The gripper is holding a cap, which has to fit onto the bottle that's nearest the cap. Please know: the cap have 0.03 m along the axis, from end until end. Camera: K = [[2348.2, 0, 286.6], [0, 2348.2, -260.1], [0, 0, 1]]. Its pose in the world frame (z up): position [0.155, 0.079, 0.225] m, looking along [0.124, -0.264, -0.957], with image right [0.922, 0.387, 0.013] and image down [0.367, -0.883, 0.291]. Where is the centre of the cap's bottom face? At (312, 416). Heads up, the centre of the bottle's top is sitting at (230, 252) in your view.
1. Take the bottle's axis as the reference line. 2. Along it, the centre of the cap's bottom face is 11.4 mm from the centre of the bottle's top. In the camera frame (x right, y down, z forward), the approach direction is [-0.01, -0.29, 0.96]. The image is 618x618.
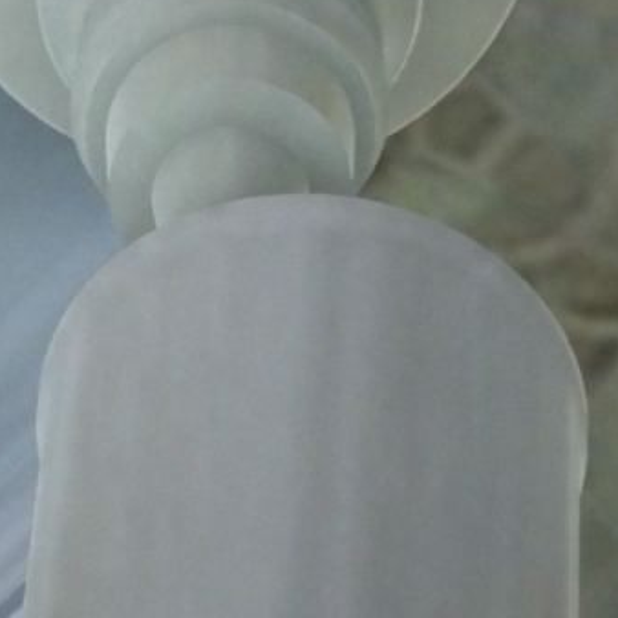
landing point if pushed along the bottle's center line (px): (306, 287)
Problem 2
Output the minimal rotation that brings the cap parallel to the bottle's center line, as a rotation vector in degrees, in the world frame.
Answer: [-7, 1, 0]
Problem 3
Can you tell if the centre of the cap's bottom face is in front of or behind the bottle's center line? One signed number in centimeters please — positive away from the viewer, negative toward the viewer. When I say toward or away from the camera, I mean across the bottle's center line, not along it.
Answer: 0.20
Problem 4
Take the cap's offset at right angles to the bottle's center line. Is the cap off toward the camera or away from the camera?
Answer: away from the camera
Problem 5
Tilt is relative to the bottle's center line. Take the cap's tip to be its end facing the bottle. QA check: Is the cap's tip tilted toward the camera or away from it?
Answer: The tip is tilted 6.1° toward the camera.
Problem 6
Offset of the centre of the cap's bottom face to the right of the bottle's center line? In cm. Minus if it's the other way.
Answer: 0.38
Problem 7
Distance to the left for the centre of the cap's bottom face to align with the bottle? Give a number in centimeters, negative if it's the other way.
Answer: 0.38
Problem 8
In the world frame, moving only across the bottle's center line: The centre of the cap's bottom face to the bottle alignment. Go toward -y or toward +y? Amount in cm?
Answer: 0.04 cm +y
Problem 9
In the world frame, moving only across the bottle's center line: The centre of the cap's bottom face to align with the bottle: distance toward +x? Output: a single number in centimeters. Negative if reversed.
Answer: -0.43
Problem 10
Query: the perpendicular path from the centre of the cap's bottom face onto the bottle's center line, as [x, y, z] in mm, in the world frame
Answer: [-4.3, 0.4, 0.0]
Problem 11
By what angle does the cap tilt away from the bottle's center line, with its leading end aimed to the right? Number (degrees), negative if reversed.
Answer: 3.6
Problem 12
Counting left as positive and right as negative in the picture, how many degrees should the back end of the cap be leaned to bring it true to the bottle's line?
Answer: -3.6°
